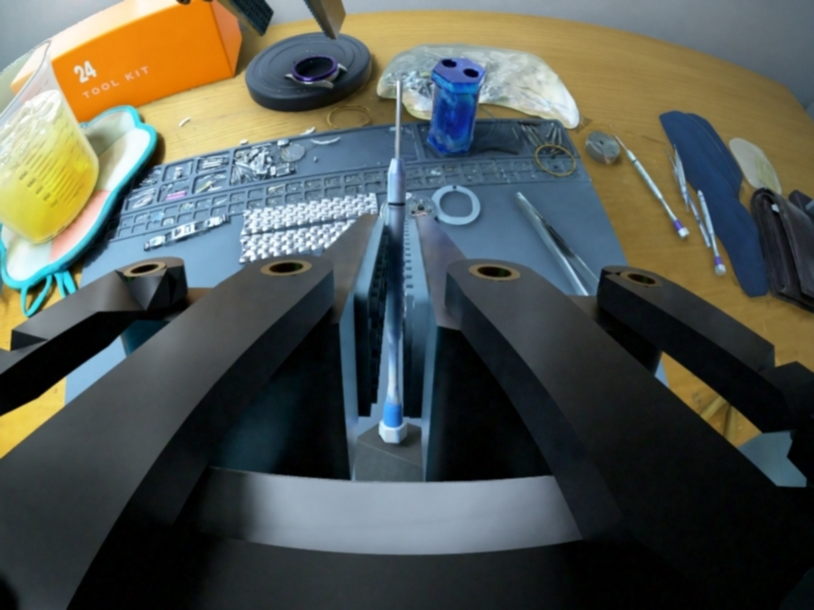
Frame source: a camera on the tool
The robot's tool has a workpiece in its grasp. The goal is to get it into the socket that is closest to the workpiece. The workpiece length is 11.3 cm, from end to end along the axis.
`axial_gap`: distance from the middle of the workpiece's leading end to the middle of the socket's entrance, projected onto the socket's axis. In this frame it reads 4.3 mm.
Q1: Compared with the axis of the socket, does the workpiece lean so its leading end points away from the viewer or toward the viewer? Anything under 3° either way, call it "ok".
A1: Away
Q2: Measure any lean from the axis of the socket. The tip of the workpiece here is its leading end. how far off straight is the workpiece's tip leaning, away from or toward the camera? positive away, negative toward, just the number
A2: +8°
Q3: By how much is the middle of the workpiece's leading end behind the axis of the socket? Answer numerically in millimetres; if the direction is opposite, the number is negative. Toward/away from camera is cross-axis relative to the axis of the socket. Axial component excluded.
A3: -7
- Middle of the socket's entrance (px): (392, 436)
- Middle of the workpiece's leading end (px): (392, 435)
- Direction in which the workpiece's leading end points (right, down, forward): [-0.03, 0.94, 0.33]
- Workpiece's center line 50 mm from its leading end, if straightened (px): (395, 294)
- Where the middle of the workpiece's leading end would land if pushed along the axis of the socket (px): (392, 446)
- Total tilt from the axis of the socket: 8°
